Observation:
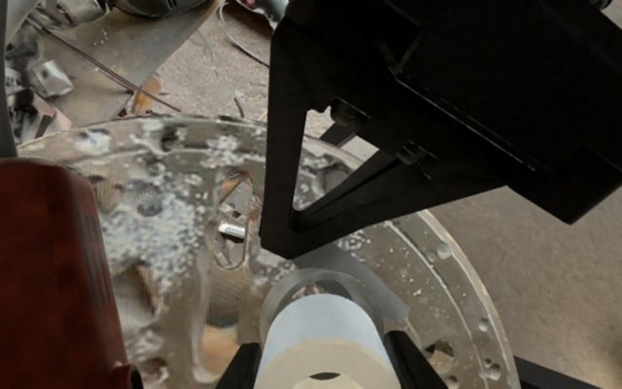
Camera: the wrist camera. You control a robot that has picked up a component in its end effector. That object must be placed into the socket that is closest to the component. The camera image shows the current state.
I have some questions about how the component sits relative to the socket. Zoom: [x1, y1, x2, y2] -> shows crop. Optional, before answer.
[230, 169, 450, 389]
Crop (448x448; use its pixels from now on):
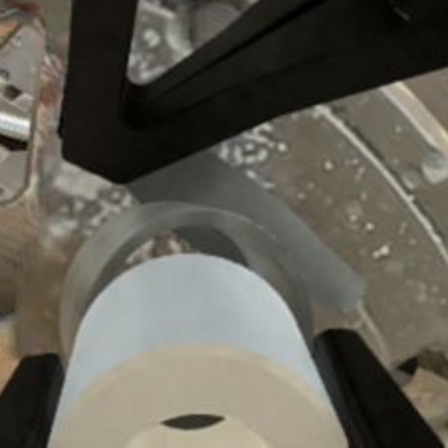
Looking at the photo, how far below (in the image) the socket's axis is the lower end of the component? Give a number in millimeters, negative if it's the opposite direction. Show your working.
Leading end at (188, 363), socket at (201, 336)
Gap along the axis ≈ 6.0 mm
Pushed straight in, it lands at (177, 353)
Its miss has a component of 15.1 px toward the bottom of the picture
Scale that way ≈ 6.58 px/mm
Offset = 15.1 / 6.58 = 2.3 mm
So: 2.3
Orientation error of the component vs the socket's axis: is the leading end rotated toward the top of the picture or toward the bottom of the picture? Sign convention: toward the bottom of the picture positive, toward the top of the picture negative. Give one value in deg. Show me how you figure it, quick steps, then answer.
Leading end at (188, 363)
20 mm back along its center line: (194, 439)
If it were straight, that would be at (235, 407)
The difference has a component of 31.5 px toward the bottom of the picture
At about 8.56 px/mm, that's 31.5 / 8.56 = 3.7 mm
Its rear end leans asin(3.7 / 20) = 11° that way, so its leading end points toward the top of the picture
So: -11
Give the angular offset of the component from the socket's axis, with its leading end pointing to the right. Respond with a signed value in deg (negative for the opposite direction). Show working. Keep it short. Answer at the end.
Leading end at (188, 363)
20 mm back along its center line: (194, 439)
If it were straight, that would be at (235, 407)
The difference has a component of 39.3 px to the left
At about 7.69 px/mm, that's 39.3 / 7.69 = 5.1 mm
Its rear end leans asin(5.1 / 20) = 15° that way, so its leading end points to the right
So: 15
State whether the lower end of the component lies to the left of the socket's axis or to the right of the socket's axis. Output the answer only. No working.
Left
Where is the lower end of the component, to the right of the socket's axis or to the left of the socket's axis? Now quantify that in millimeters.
Left, 4.1 mm
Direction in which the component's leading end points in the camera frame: [0.00, -0.05, 1.00]
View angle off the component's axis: 26°
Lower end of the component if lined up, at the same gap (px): (214, 345)
